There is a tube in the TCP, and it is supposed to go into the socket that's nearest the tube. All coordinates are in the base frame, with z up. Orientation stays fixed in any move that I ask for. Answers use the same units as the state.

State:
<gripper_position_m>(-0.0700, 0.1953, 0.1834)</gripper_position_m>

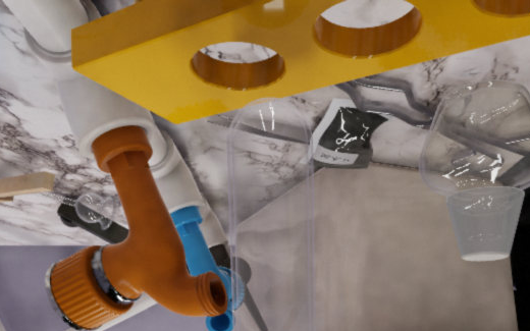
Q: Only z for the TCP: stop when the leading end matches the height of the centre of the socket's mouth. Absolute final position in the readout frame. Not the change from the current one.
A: (-0.0700, 0.1953, 0.1738)

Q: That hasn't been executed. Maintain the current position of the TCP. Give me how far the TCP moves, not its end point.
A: (0.0000, 0.0000, 0.0000)
